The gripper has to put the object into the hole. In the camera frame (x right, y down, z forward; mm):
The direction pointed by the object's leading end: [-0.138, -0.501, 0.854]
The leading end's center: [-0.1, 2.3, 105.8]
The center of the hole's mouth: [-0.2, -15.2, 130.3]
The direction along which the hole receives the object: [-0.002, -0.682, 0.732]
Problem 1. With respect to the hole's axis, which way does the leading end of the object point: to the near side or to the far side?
Far side
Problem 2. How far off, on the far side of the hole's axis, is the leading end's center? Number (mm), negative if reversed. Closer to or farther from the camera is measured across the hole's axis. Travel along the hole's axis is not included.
-3.9
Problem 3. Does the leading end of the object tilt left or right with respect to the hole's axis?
Left
